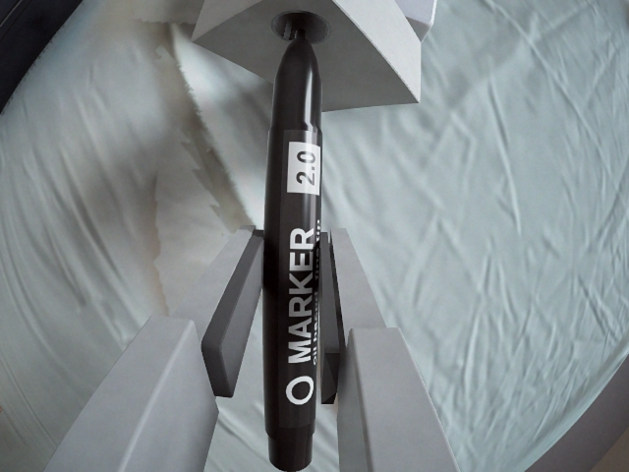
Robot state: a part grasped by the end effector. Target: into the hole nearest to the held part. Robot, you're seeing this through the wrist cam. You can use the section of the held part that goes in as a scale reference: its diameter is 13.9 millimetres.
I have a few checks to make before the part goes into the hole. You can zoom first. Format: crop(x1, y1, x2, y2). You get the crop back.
crop(220, 0, 460, 240)
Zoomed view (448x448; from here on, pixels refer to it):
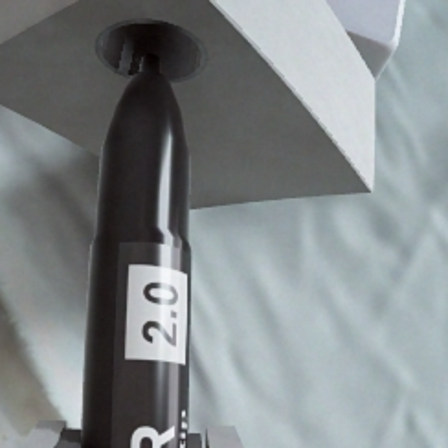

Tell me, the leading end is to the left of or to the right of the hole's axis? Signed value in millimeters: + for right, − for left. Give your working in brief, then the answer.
Leading end at (151, 53), hole at (151, 53)
Gap along the axis ≈ 0.3 mm
Pushed straight in, it lands at (151, 52)
Its miss has a component of 0.2 px right
Scale that way ≈ 5.84 px/mm
Offset = 0.2 / 5.84 = 0.0 mm
So: 0.0

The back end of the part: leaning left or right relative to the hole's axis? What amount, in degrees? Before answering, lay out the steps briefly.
Leading end at (151, 53)
50 mm back along its center line: (137, 329)
If it were straight, that would be at (104, 331)
The difference has a component of 32.3 px right
At about 6.87 px/mm, that's 32.3 / 6.87 = 4.7 mm
Its back end leans asin(4.7 / 50) = 5° that way, so its leading end points left
So: 5° right

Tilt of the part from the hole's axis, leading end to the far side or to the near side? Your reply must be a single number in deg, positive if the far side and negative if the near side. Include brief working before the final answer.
If it were straight, the part would be seen about 54° from end-on
It's seen about 49° from end-on
Its back end leans 54 - 49 = 5° to the near side, so its leading end points to the far side
So: 5

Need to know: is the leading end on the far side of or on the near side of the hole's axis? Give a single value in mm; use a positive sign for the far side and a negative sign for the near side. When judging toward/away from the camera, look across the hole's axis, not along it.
-0.4
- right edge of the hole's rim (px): (201, 62)
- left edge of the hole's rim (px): (100, 46)
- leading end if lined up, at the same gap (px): (150, 54)
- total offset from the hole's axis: 0.4 mm
